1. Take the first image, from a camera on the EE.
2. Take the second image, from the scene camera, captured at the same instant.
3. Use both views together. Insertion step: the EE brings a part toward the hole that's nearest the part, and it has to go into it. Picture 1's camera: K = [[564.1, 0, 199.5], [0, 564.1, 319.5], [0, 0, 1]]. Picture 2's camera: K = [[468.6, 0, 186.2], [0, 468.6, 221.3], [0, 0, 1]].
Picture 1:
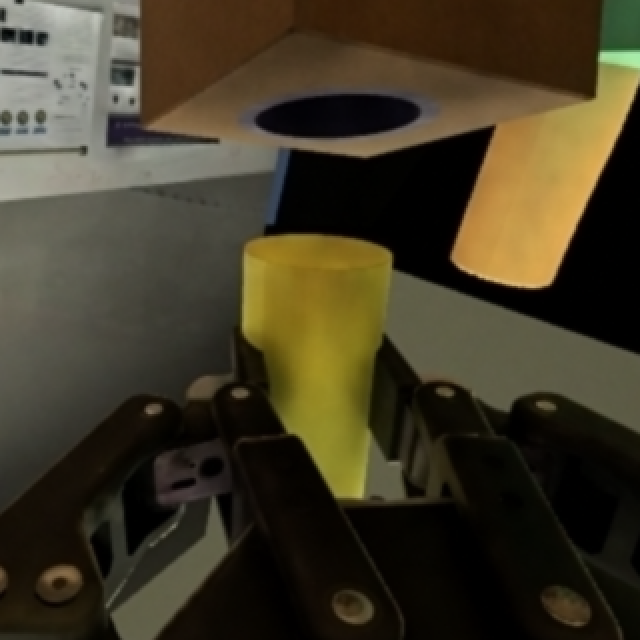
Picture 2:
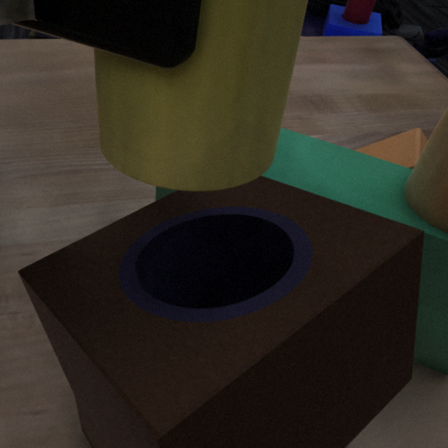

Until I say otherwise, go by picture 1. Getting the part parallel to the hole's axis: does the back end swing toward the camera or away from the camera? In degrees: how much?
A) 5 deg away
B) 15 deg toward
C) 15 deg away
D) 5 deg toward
B

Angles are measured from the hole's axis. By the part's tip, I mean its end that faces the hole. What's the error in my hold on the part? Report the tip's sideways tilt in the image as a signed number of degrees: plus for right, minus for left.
3°

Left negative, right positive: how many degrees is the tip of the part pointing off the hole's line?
3°

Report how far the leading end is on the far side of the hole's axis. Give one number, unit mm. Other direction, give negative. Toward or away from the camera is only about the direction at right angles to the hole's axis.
0.2

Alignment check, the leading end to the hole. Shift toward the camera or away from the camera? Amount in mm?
Toward, 0.2 mm

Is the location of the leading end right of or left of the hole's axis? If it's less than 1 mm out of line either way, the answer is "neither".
Left

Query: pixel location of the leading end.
(316, 249)

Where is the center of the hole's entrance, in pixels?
(335, 119)

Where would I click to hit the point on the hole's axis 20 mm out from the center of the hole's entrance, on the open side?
(332, 199)

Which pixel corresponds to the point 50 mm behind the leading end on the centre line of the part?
(303, 417)

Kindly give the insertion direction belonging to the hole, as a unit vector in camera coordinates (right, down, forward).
[0.01, -1.00, -0.09]

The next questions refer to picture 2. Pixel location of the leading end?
(186, 143)

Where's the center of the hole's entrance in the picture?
(212, 254)

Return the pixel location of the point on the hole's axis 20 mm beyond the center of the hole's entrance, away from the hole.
(199, 186)

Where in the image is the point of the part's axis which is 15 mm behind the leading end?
(191, 76)

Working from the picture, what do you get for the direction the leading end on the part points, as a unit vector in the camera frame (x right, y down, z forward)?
[-0.06, 0.79, 0.61]

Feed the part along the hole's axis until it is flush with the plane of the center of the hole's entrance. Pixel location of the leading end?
(210, 263)

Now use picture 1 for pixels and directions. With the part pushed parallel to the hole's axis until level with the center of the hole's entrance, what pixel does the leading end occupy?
(320, 120)

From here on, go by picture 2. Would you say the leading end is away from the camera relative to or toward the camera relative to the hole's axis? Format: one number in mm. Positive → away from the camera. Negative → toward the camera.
-3.6

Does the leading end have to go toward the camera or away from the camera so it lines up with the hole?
Away
